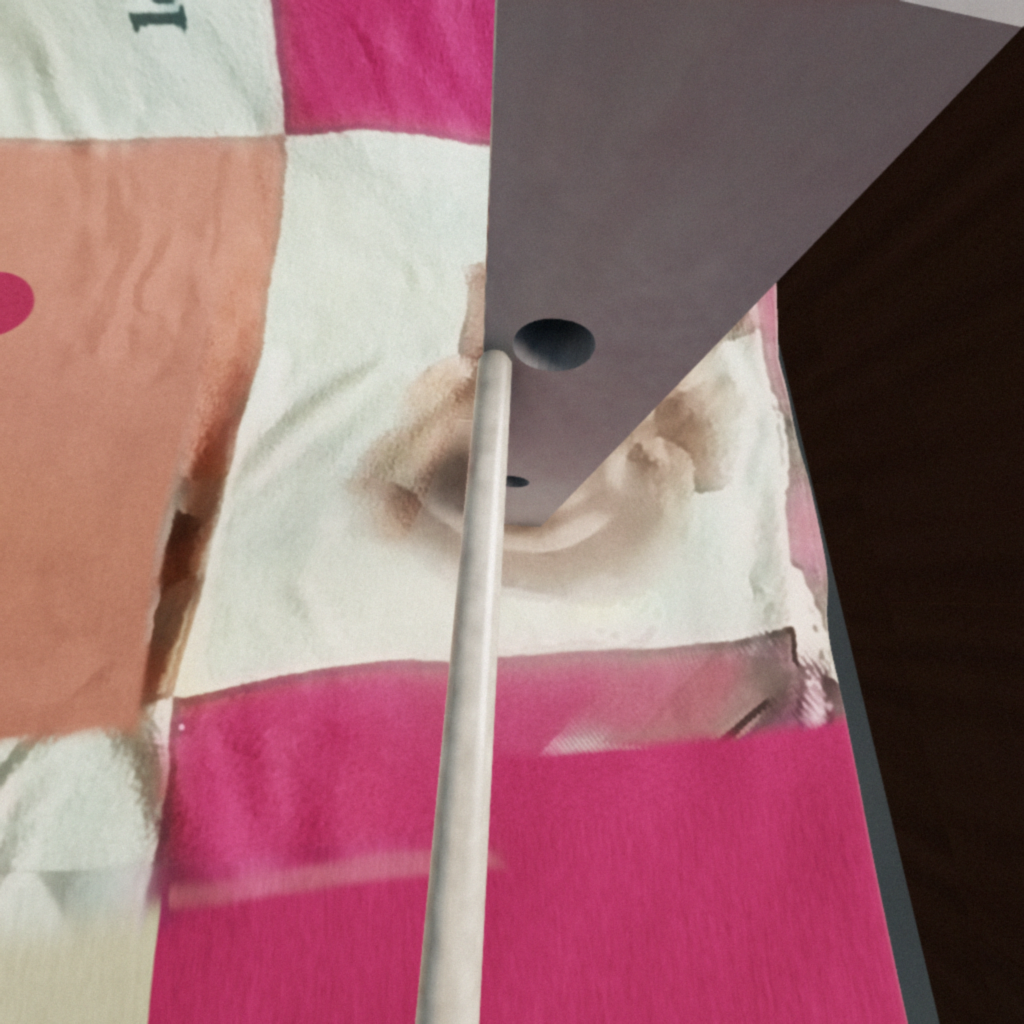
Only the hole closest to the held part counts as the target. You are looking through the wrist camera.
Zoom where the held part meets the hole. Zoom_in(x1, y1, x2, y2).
zoom_in(320, 230, 680, 590)
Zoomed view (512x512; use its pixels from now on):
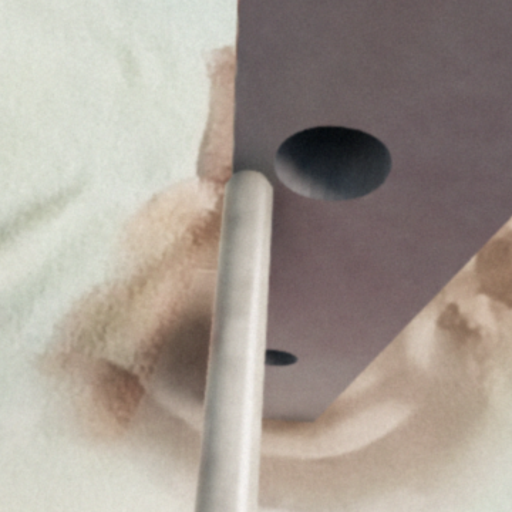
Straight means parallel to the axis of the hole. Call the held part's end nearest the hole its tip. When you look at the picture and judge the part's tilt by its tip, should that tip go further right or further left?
The tip should go further right.
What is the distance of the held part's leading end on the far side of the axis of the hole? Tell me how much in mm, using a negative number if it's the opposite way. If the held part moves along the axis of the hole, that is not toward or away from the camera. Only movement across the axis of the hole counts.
3
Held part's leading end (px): (249, 181)
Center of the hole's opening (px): (332, 167)
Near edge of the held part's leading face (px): (249, 166)
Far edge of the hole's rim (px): (325, 200)
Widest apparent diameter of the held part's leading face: 48 px
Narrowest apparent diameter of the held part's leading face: 28 px
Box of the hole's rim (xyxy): [274, 126, 391, 200]
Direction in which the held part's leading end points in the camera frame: [0.06, -0.98, 0.21]
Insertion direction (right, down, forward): [0.09, -0.97, 0.22]
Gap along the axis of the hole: 0 mm
